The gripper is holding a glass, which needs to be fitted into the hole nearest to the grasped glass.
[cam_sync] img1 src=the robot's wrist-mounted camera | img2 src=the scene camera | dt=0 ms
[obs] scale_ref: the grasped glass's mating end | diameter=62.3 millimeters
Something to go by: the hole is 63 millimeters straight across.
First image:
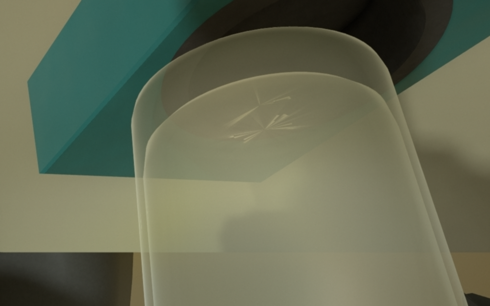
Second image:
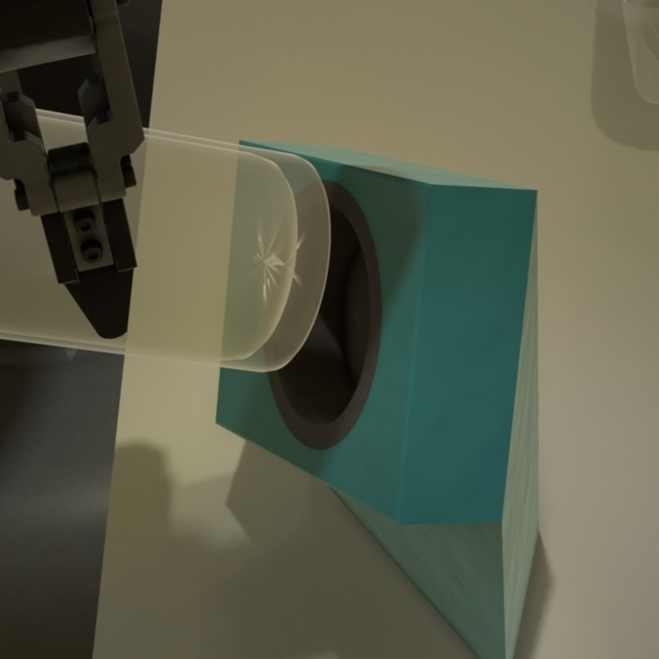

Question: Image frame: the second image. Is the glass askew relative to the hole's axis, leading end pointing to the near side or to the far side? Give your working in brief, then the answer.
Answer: Leading end at (289, 265)
50 mm back along its center line: (123, 240)
If it were straight, that would be at (124, 259)
The difference has a component of 2.9 px to the far side
At about 1.29 px/mm, that's 2.9 / 1.29 = 2.2 mm
Its rear end leans asin(2.2 / 50) = 3° that way, so its leading end points to the near side
Answer: Near side
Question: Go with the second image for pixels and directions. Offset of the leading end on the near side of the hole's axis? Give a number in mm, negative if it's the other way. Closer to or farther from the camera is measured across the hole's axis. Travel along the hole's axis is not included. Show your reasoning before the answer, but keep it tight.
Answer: The second image: leading end at (289, 265), hole at (318, 314)
The first image: leading end at (258, 101), hole at (306, 70)
Let g be the gap along the axis, d the offset away from the second image's camera, and s the offset downward in the second image
s ≈ -13.8 mm
In the second image it looks 8.5 mm out along the axis: 0.9 g + 0.44 d + 0.01 s = 8.5
In the first image it looks -13.6 mm across the axis (right is positive): -0.78 d + 0.63 s = -13.6
Solving: g = 6.5 mm, d = 6.3 mm
Answer: -6.3
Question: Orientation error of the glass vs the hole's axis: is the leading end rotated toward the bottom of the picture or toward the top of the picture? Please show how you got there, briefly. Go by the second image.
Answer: Leading end at (289, 265)
50 mm back along its center line: (123, 240)
If it were straight, that would be at (124, 259)
The difference has a component of 19.9 px toward the top of the picture
At about 3.65 px/mm, that's 19.9 / 3.65 = 5.5 mm
Its rear end leans asin(5.5 / 50) = 6° that way, so its leading end points toward the bottom of the picture
Answer: Down
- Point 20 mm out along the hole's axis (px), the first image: (333, 137)
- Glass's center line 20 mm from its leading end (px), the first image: (273, 175)
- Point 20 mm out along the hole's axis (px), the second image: (254, 313)
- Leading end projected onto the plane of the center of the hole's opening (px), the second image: (310, 266)
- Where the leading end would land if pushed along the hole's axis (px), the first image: (251, 79)
